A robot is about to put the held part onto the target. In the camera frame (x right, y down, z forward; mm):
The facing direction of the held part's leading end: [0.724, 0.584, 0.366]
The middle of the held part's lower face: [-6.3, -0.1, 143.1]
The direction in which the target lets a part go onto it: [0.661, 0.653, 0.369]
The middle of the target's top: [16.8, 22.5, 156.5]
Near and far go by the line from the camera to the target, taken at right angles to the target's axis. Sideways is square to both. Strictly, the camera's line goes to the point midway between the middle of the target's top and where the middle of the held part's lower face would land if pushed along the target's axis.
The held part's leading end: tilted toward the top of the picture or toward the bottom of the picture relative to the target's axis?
up
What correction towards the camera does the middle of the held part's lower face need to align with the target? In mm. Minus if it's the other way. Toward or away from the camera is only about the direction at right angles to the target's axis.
-0.6
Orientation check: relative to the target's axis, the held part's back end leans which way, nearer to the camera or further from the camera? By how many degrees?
further, 0.3°
